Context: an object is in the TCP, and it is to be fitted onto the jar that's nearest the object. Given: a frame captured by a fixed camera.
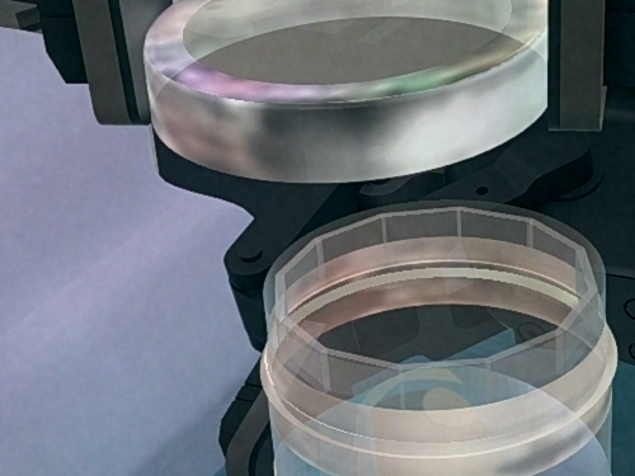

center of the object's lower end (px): [349, 92]
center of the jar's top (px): [431, 283]
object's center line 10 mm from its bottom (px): [344, 24]
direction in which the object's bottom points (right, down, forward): [0.13, 0.84, 0.53]
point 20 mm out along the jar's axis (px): [425, 166]
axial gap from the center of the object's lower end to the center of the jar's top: 35.7 mm
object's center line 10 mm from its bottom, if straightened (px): [344, 24]
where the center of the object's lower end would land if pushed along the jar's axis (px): [366, 311]
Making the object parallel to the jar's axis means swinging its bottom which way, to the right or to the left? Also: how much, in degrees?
0 degrees
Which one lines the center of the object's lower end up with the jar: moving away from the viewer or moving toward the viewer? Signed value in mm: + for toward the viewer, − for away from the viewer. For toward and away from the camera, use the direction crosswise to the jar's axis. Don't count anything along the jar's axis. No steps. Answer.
-6.8
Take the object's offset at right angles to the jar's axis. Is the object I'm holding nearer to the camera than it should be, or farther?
It's nearer than it should be.
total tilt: 0 degrees
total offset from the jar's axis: 12.1 mm
